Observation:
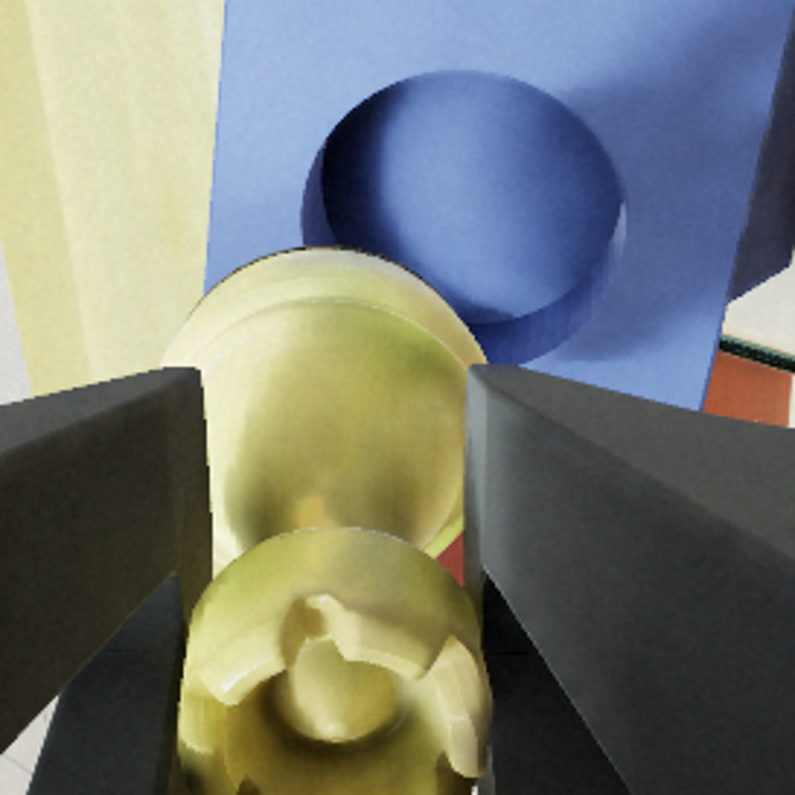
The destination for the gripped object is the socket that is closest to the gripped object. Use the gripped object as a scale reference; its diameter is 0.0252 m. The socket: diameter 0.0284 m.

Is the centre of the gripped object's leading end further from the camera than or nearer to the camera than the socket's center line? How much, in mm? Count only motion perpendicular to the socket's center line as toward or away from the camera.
Further, 5.6 mm
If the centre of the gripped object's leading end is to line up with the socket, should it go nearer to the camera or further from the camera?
Nearer
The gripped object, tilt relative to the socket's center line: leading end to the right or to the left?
Left
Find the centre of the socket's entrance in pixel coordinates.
(459, 228)
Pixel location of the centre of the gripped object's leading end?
(321, 388)
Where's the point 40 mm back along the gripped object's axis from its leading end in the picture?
(336, 729)
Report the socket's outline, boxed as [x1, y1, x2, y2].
[300, 70, 624, 372]
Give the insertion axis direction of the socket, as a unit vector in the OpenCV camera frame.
[0.19, -0.42, 0.88]
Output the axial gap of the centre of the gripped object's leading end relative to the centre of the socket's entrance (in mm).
25.9 mm
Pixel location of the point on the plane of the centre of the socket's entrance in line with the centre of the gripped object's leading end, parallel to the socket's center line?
(366, 262)
